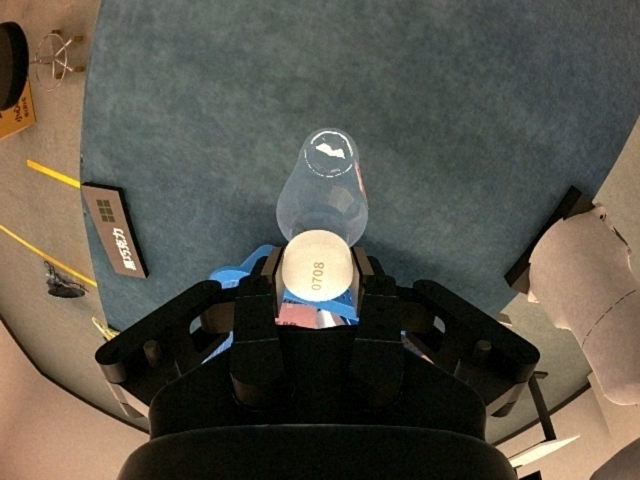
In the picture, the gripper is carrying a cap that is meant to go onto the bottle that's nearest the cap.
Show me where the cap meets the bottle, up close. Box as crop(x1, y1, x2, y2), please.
crop(270, 210, 380, 320)
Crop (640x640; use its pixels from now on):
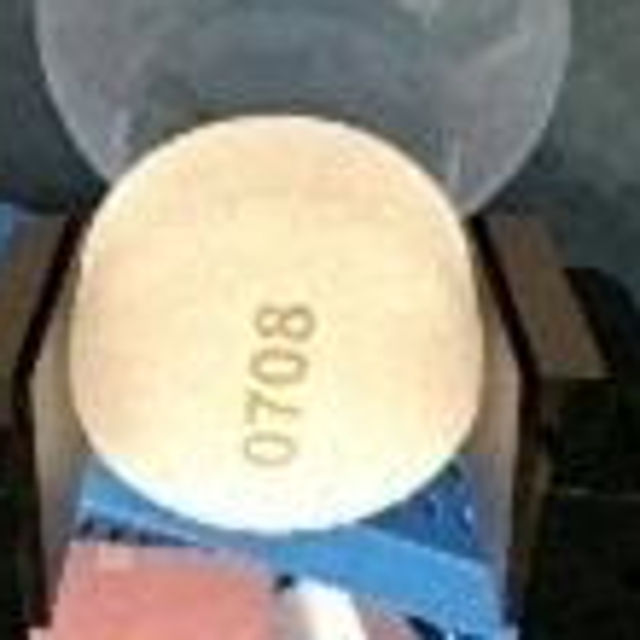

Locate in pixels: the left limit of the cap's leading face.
(83, 260)

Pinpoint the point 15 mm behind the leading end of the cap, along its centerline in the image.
(276, 377)

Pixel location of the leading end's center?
(276, 276)

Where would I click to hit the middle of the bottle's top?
(279, 210)

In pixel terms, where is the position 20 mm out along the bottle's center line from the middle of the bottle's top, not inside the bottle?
(261, 347)

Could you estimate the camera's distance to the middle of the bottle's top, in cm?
15.7 cm

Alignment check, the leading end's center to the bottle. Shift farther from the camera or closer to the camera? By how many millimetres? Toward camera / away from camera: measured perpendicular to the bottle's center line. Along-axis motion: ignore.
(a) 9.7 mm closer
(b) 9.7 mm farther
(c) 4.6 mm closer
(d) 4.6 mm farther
c

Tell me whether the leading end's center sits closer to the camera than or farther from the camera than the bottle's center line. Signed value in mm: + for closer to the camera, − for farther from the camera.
-4.6

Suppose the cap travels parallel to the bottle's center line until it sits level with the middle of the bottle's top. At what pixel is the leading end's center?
(279, 249)

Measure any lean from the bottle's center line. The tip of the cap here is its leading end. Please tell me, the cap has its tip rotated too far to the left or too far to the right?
Too far to the left.

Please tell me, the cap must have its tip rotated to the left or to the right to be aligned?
To the right.

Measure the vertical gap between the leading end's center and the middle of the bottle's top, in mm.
4.2 mm

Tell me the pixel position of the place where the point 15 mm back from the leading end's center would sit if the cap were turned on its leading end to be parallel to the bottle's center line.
(263, 382)

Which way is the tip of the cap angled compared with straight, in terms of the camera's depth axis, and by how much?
Away from the camera, 3°

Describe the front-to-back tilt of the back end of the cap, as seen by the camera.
Leaning toward the camera
